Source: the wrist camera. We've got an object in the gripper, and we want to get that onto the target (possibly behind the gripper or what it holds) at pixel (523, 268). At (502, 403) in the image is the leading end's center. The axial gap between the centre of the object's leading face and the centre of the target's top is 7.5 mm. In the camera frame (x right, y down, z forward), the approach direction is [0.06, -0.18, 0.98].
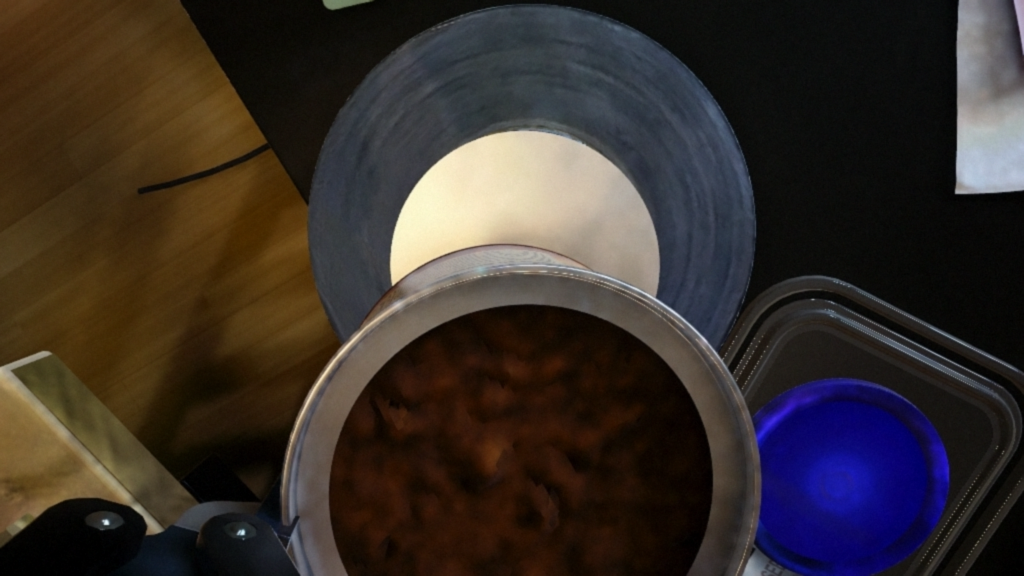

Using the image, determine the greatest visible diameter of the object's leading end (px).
321 px
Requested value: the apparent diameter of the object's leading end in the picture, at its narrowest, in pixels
308 px
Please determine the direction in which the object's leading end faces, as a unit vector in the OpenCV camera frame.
[-0.09, -0.13, 0.99]
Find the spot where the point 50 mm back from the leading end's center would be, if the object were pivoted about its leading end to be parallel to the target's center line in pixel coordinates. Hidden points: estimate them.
(483, 490)
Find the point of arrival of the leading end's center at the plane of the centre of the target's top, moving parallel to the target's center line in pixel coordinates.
(504, 394)
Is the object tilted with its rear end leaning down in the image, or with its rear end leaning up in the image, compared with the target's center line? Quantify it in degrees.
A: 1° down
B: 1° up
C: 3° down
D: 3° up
D
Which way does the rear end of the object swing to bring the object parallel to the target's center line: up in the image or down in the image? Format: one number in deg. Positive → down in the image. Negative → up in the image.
3
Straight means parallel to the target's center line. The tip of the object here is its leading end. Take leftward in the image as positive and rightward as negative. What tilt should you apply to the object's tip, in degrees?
-8°
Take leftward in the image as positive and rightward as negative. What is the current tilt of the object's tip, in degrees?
8°
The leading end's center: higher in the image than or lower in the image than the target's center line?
Lower
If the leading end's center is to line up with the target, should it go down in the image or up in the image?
Up
